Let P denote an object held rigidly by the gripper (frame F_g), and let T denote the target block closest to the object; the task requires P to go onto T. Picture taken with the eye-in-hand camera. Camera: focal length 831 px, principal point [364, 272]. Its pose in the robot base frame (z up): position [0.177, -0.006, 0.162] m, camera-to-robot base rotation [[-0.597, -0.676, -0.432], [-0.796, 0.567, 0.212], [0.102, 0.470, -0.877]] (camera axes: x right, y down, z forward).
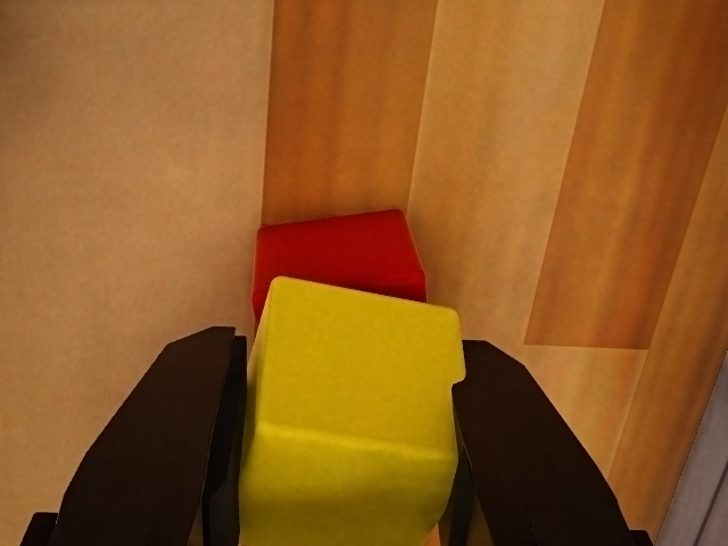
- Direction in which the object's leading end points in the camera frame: [-0.02, -0.68, 0.73]

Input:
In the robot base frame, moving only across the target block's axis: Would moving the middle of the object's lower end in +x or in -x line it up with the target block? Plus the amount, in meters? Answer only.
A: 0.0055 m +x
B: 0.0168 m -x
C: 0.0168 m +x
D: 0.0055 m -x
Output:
D
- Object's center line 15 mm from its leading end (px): [344, 423]
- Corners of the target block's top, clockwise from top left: [250, 297], [425, 273], [435, 411], [276, 434]

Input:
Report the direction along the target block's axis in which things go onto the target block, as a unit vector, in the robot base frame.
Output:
[0.00, 0.00, -1.00]
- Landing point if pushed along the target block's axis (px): [341, 328]
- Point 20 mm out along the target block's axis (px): [358, 429]

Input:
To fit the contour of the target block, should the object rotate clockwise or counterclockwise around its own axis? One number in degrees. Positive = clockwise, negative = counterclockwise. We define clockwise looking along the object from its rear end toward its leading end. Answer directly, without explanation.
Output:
-21

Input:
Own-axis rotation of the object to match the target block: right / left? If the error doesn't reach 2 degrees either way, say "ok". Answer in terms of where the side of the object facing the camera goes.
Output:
Left
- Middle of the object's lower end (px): [344, 350]

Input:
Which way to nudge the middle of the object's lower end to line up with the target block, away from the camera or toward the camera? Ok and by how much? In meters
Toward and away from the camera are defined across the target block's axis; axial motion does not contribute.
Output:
0.0061 m away

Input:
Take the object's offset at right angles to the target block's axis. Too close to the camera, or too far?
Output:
Too close.

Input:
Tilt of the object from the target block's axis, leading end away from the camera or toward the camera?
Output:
Toward

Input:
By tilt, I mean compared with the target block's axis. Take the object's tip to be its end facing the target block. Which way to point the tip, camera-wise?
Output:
Away from the camera.
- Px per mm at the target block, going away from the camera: 4.7
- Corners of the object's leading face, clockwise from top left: [273, 270], [459, 306], [403, 416], [239, 390]
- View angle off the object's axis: 48 degrees

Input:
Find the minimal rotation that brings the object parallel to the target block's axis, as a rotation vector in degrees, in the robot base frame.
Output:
[13, 9, 0]

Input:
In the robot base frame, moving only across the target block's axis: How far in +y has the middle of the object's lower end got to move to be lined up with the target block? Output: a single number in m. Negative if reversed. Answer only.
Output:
0.0027

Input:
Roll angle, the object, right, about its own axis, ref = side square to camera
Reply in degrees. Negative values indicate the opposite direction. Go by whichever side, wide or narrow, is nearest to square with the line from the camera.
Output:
15
